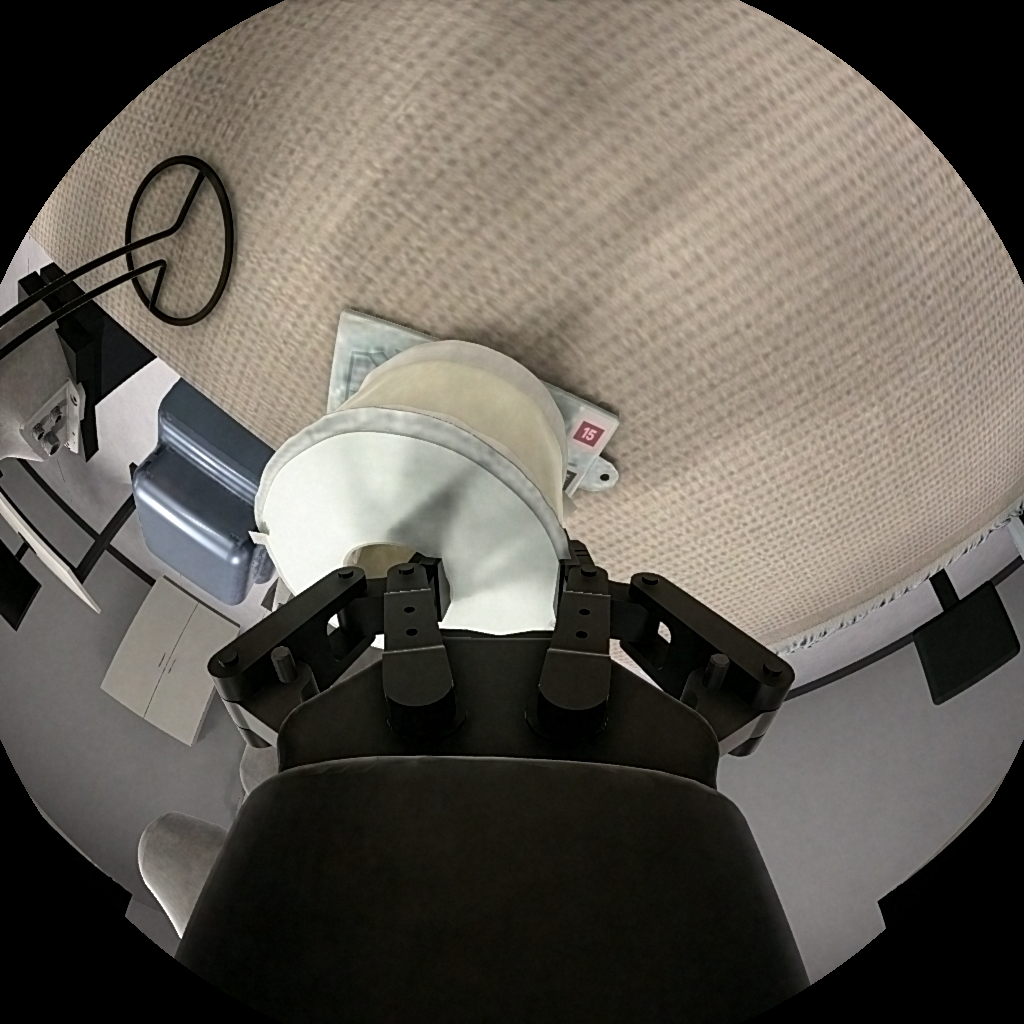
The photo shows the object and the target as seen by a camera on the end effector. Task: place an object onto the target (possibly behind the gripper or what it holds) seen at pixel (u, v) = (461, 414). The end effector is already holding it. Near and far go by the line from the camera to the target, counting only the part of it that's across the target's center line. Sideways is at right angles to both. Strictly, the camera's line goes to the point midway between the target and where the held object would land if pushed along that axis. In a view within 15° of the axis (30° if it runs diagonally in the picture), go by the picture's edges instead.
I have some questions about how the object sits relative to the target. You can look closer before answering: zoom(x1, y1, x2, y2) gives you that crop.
zoom(180, 200, 710, 730)
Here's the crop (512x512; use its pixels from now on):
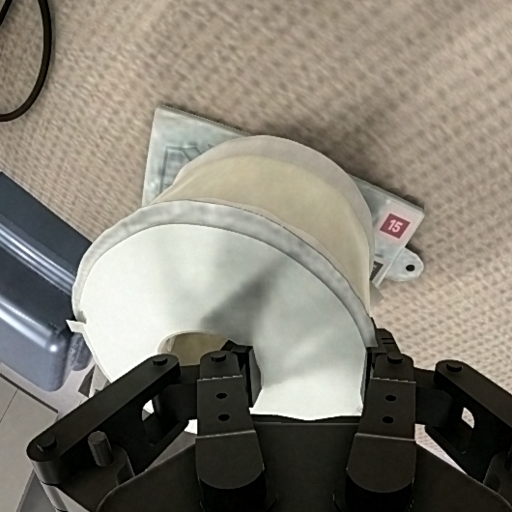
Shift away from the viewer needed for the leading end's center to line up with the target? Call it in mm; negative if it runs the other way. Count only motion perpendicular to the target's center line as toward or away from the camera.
-12.1
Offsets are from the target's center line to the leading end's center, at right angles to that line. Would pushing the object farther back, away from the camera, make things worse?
Yes
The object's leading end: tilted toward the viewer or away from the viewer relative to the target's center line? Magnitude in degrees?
7° away
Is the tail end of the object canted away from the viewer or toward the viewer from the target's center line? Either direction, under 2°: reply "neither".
Toward
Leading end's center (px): [258, 242]
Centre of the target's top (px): [271, 207]
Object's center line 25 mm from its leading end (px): [247, 264]
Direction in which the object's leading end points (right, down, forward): [0.11, -0.61, 0.79]
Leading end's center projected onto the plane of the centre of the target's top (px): [267, 222]
